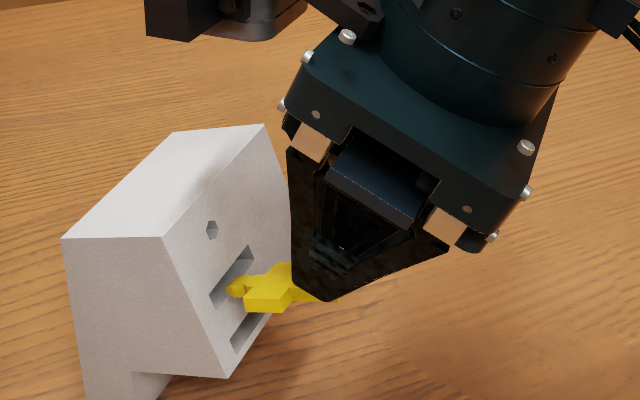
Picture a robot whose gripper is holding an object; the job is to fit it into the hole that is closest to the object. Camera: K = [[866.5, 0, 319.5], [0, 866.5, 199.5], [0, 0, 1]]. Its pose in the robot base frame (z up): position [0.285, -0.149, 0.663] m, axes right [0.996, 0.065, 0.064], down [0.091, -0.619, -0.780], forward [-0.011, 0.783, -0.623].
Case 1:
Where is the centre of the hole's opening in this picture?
[232, 276]
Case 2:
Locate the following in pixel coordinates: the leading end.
[230, 285]
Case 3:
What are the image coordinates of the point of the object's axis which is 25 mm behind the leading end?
[290, 286]
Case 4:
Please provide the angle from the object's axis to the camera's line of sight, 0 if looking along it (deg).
60.6°
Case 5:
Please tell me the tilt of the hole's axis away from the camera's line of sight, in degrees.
54.6°
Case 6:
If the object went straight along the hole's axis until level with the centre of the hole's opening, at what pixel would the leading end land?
[223, 285]
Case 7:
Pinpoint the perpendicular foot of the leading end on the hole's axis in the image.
[239, 276]
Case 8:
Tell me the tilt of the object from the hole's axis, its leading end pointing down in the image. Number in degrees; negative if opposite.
-0.1
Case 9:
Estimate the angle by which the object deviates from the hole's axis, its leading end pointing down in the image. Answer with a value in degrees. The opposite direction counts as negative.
-0.1
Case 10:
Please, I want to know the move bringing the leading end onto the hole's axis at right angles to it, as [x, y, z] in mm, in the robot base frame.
[2.5, 6.1, -0.8]
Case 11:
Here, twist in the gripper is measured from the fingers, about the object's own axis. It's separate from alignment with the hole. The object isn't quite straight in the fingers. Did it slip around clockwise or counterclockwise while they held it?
It slipped around clockwise, 7.3 degrees.
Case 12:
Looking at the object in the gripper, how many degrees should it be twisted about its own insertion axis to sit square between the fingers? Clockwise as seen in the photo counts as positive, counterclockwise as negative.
-7.3°
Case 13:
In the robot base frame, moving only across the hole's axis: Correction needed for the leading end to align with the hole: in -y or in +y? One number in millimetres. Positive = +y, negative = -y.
+6
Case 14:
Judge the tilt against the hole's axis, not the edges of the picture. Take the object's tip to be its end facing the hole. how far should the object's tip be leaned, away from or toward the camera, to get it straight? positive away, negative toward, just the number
+6.2°
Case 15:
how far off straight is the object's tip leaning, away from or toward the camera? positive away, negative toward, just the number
-6.2°
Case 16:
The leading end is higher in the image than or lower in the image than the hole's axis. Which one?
lower
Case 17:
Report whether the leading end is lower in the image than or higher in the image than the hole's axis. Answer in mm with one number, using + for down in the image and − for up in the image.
+3
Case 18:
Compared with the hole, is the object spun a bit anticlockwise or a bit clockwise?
clockwise
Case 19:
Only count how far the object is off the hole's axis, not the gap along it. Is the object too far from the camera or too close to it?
Too close to the camera, by 6 mm.
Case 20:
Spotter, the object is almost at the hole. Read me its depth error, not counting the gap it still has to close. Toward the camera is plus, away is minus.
+6 mm
